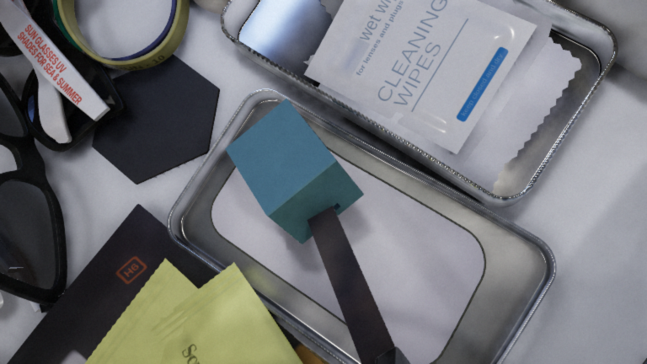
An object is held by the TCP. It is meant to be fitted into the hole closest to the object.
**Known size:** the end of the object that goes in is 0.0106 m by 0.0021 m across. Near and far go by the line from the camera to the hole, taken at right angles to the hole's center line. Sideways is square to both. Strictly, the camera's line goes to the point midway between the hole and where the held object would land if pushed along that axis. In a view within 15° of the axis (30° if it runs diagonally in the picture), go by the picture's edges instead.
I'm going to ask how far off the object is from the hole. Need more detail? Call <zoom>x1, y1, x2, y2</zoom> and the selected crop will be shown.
<zoom>270, 180, 410, 320</zoom>
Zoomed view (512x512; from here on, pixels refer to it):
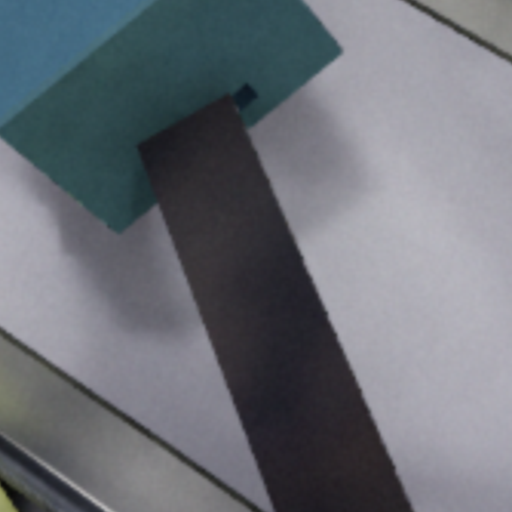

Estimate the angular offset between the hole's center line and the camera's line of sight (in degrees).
55 degrees

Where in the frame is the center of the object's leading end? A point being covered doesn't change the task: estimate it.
(184, 121)

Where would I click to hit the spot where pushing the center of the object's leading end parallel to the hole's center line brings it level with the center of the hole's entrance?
(183, 119)

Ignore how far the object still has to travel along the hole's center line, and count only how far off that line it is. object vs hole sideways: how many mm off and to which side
1.6 mm, left

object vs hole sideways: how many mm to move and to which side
1.6 mm, right

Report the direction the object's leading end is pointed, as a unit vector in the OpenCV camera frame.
[-0.32, -0.71, 0.62]

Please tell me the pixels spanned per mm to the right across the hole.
10.1

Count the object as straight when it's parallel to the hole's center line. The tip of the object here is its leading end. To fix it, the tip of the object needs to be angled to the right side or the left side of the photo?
It needs to be angled to the left side.

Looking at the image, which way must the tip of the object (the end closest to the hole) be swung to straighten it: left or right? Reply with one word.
left

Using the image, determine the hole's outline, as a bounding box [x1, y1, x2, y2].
[156, 82, 259, 168]

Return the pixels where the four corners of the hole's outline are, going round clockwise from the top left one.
(156, 156), (247, 82), (259, 95), (169, 168)

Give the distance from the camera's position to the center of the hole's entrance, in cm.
20.4 cm

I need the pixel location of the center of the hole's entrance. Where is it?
(207, 126)

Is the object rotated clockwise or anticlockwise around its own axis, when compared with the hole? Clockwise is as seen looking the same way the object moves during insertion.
clockwise

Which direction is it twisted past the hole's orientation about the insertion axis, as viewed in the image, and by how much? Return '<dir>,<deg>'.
clockwise,7

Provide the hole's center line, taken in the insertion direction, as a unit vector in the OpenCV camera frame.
[-0.48, -0.63, 0.61]

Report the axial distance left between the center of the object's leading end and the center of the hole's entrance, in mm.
0.4 mm

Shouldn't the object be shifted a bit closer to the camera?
No

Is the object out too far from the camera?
No
